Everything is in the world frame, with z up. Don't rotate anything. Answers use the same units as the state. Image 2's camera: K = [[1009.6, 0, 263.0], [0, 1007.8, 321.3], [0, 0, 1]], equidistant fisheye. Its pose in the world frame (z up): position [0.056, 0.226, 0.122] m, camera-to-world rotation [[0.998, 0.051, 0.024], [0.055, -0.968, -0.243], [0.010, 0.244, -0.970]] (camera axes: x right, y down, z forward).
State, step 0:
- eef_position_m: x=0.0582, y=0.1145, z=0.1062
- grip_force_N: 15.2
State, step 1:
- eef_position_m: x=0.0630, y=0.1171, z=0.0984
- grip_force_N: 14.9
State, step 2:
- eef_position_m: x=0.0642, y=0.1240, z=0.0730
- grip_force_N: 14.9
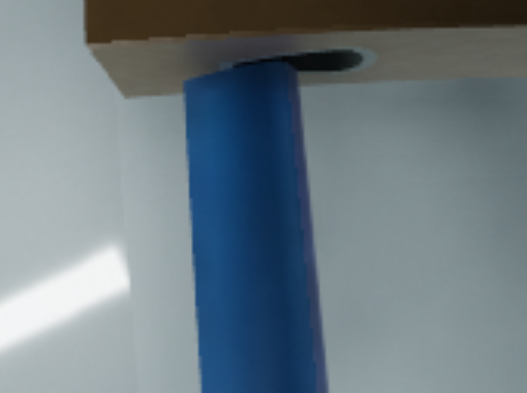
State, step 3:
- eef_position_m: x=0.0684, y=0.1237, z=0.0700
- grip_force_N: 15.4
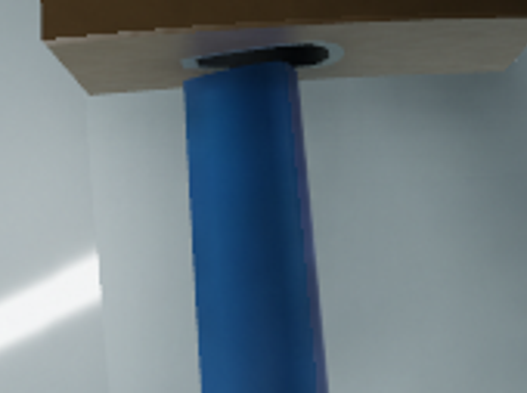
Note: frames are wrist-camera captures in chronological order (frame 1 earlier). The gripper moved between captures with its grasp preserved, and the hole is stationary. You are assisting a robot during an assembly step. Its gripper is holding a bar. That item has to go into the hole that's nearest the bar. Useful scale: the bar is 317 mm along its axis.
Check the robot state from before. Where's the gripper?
x=0.0684, y=0.1237, z=0.0700

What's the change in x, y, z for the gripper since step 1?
x=0.0054, y=0.0066, z=-0.0284

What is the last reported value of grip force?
15.4 N
